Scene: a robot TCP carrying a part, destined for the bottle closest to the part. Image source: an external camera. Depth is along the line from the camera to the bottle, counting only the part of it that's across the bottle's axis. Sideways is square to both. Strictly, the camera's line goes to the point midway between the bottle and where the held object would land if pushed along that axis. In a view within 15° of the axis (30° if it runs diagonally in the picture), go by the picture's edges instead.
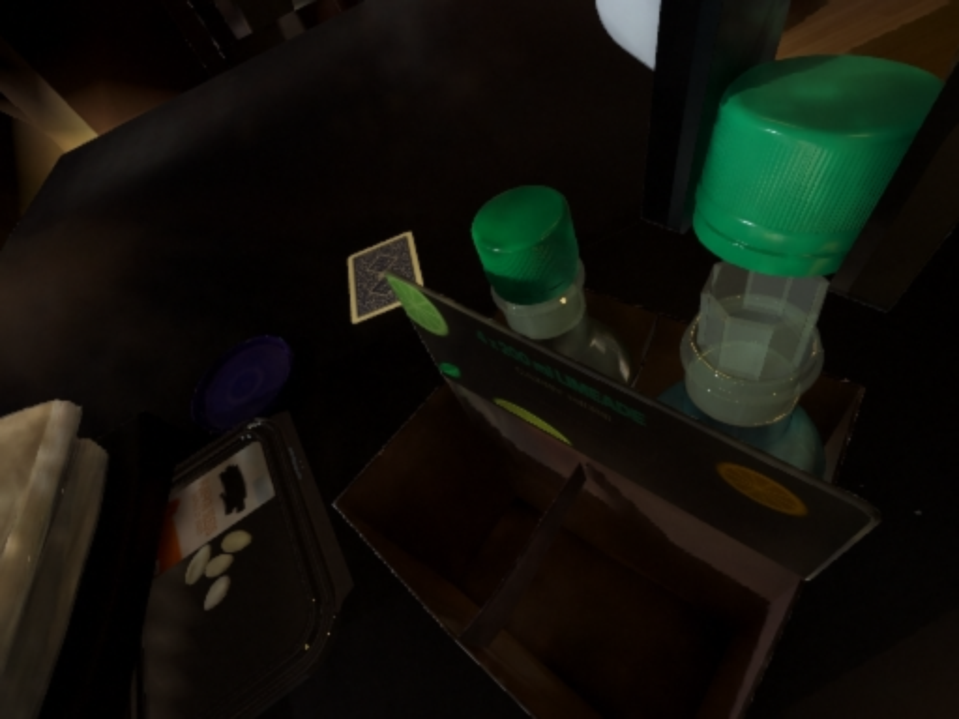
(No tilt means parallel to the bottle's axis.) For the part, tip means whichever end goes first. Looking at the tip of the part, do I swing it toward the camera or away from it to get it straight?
Away
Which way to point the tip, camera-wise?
Away from the camera.
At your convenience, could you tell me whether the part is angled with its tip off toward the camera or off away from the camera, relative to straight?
Toward
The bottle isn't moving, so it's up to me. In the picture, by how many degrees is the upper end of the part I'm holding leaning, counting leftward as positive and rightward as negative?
-7°
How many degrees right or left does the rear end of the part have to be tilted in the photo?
7° left.
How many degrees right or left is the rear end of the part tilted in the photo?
7° right.
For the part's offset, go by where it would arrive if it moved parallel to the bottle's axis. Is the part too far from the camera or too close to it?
Too close to the camera, by 2 mm.
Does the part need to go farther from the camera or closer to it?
Farther from the camera, by 2 mm.
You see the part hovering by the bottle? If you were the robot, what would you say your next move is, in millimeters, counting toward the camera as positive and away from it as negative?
-2 mm
